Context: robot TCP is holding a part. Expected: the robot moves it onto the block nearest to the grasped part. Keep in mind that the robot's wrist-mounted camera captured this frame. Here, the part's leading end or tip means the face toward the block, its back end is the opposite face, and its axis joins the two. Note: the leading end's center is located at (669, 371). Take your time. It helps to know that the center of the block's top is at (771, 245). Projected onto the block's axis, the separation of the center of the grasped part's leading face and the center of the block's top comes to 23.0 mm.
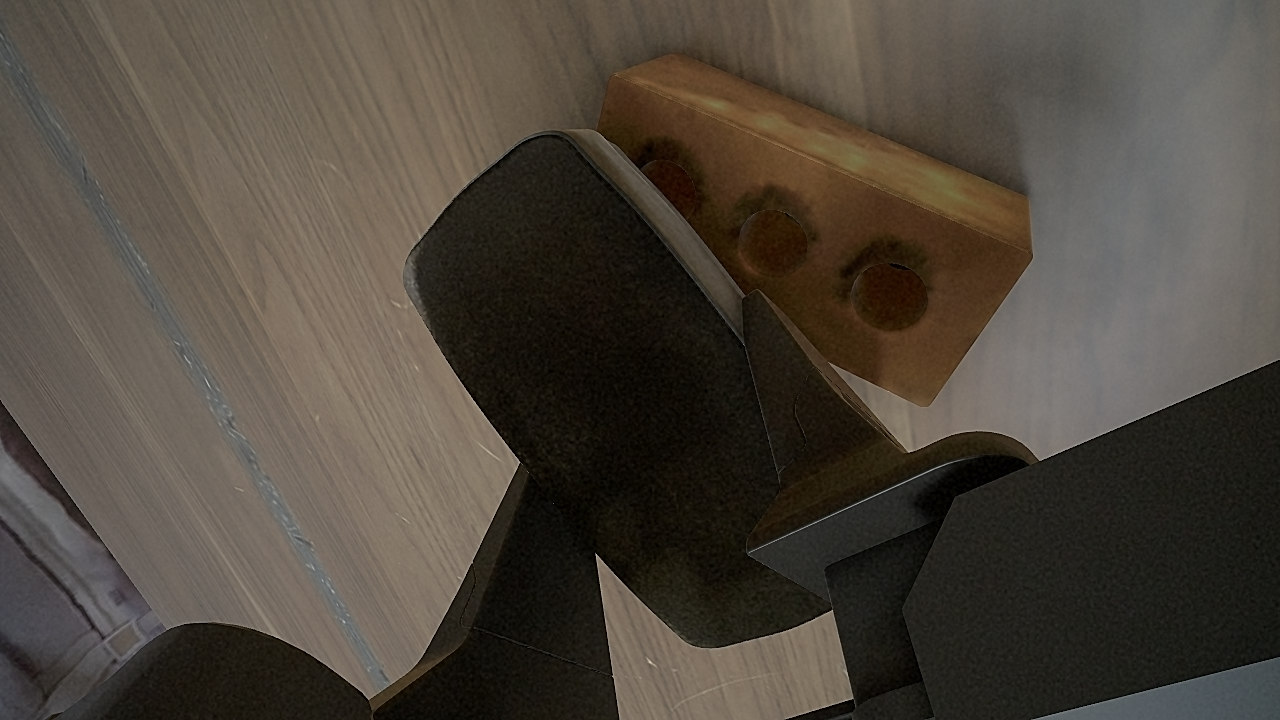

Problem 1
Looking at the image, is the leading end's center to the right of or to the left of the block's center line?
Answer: Left
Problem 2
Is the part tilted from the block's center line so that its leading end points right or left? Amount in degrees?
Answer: Left, 5°
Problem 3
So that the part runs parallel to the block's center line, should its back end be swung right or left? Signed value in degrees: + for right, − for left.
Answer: -5
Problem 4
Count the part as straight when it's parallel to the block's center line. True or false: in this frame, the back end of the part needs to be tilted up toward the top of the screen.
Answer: False
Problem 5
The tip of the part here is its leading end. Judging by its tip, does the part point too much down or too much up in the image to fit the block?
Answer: down
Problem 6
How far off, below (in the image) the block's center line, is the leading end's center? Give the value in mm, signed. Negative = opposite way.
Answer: 26.2
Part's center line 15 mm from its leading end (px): (649, 397)
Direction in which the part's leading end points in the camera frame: [0.32, -0.36, 0.88]
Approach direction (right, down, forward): [0.41, -0.47, 0.78]
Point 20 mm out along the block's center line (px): (746, 277)
